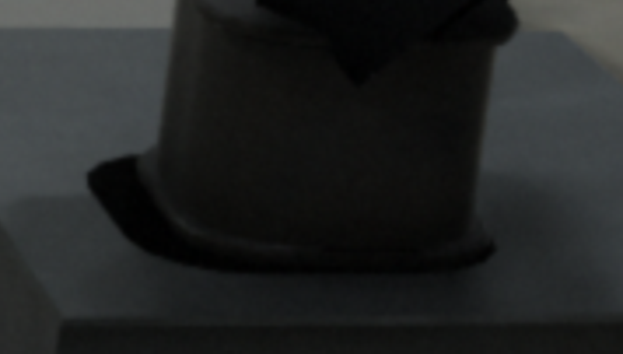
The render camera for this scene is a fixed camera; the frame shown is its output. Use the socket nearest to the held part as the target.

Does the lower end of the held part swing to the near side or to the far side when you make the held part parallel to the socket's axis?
near side
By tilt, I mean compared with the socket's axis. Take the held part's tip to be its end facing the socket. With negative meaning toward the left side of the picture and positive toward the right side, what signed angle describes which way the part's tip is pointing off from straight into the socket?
-2°
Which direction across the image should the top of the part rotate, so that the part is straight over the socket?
Left
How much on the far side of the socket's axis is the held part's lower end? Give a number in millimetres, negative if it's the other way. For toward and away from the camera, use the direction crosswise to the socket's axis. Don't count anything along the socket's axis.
-2.4
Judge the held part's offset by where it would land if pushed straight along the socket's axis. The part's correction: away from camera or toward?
Away from the camera.
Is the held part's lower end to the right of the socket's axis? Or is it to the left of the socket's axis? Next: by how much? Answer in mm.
right, 1.8 mm
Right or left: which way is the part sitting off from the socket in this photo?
right
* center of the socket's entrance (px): (288, 211)
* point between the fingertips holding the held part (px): (327, 39)
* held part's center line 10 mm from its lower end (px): (324, 95)
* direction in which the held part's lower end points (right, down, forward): [-0.11, 0.94, 0.32]
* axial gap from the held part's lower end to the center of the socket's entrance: 1.2 mm
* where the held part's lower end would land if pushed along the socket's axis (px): (308, 222)
